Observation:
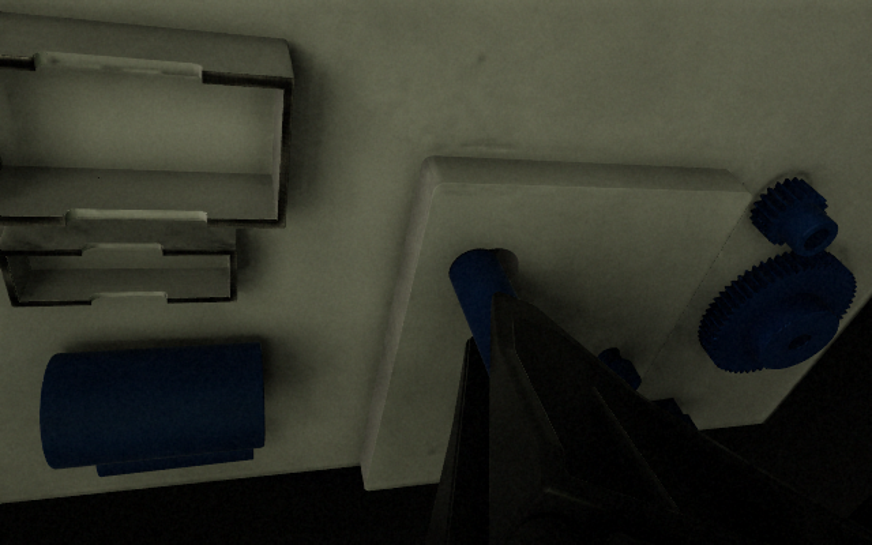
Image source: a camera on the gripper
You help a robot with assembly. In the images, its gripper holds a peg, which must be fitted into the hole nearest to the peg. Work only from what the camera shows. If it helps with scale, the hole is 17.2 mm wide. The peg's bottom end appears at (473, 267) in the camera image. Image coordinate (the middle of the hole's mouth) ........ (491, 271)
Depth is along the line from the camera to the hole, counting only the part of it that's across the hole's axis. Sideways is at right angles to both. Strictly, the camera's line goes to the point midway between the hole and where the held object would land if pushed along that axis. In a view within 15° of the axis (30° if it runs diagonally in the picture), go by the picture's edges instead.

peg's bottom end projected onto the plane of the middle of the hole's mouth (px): (473, 266)
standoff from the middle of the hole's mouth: 0 mm
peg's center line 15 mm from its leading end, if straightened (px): (488, 302)
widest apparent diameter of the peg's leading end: 53 px
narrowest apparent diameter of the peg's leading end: 37 px
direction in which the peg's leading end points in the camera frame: [-0.25, -0.65, 0.72]
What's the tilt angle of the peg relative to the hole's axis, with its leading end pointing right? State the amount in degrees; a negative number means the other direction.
-1
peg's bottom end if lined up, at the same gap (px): (491, 271)
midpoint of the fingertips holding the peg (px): (502, 322)
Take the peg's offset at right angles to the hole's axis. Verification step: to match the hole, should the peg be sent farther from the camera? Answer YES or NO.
YES
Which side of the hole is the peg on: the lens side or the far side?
the lens side
